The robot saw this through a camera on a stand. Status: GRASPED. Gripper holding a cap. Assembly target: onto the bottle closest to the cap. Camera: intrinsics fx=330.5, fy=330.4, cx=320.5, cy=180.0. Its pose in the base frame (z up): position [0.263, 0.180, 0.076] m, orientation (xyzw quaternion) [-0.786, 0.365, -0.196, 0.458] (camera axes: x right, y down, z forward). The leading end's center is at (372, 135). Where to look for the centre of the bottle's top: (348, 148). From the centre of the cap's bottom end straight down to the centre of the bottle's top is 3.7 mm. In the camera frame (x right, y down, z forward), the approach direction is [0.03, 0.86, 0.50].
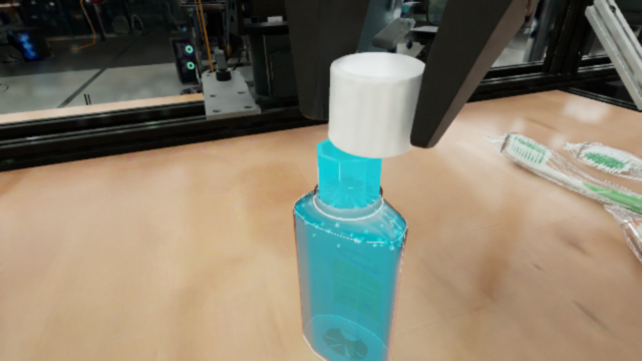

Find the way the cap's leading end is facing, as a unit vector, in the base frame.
[0.06, 0.06, -1.00]
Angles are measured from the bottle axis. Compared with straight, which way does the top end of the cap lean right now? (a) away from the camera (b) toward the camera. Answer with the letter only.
b
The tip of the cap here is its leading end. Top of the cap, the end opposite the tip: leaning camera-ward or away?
Camera-ward
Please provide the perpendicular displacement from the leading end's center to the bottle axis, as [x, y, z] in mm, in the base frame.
[-3.6, 5.0, 0.0]
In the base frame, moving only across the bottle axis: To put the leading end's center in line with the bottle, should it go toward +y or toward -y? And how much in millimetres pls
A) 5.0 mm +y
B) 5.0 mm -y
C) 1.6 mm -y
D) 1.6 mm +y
A
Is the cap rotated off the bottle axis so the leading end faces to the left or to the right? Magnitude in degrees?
Left, 1°
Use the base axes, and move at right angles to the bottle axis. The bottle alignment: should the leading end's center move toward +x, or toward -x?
-x
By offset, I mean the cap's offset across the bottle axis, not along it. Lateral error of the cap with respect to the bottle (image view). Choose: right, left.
Right
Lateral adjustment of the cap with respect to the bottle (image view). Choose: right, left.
Left
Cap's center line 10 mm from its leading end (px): (375, 98)
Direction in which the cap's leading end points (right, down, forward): [0.02, 0.82, 0.58]
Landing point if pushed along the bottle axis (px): (371, 148)
